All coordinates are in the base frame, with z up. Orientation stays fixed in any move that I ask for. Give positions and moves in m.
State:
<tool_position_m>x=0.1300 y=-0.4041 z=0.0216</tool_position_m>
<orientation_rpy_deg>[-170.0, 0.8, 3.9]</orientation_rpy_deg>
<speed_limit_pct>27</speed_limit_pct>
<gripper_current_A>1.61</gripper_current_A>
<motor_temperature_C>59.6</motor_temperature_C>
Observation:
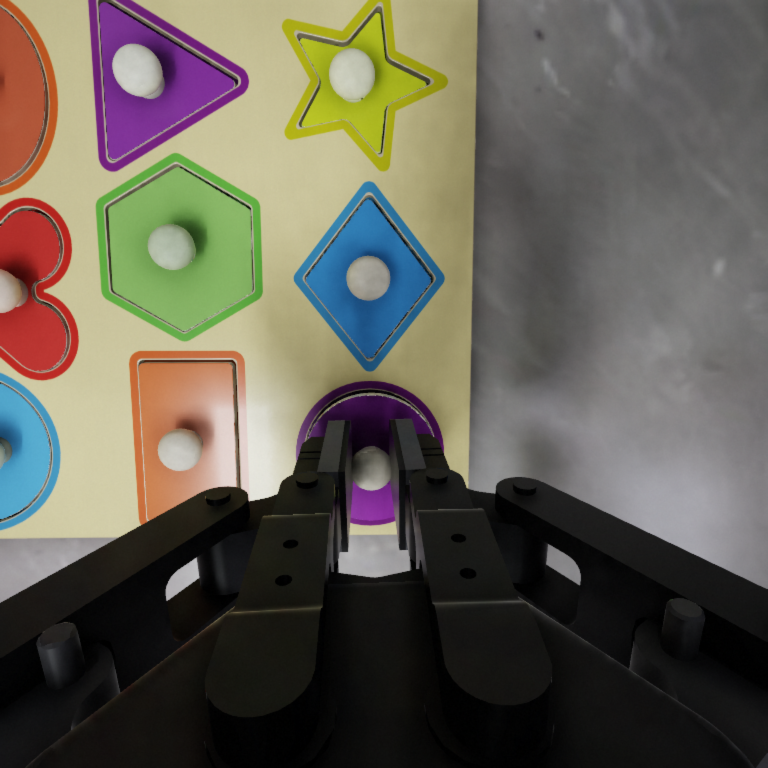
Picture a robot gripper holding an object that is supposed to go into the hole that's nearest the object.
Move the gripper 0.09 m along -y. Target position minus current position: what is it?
x=0.0000 y=-0.0900 z=0.0000
